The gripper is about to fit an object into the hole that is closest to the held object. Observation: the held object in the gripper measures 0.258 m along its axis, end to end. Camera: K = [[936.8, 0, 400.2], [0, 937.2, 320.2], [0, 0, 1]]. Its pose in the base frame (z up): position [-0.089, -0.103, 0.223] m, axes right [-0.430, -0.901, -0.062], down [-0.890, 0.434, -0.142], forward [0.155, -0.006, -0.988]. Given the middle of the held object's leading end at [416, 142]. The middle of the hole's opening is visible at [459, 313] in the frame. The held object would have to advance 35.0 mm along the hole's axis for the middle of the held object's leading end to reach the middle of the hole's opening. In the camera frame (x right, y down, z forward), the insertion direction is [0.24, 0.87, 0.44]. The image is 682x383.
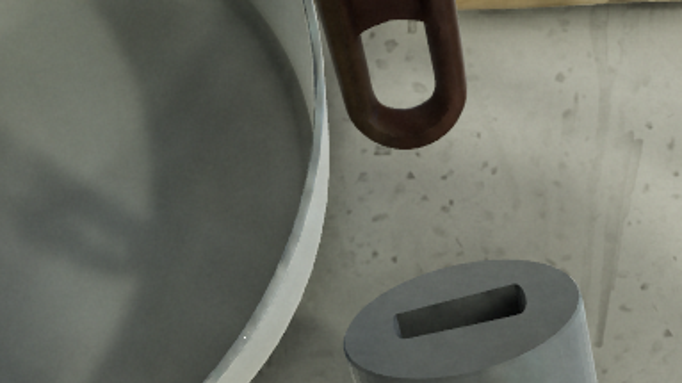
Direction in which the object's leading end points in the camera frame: [0.18, 0.70, 0.69]
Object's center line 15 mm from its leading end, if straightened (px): [395, 55]
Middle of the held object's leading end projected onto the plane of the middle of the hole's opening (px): [459, 318]

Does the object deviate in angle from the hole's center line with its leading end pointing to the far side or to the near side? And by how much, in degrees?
18° to the far side

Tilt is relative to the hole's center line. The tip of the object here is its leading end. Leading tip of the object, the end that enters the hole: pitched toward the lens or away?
Away

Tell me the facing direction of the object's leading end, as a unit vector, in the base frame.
[-0.59, 0.14, -0.80]

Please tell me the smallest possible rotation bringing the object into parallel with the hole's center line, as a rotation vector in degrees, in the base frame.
[3, 18, 1]

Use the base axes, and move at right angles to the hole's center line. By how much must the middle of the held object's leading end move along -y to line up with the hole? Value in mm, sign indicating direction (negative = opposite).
0

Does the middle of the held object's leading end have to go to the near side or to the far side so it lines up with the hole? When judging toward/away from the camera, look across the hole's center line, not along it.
Far side

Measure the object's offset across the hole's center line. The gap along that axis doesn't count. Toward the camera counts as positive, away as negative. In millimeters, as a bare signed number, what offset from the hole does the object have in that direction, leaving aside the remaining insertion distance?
2
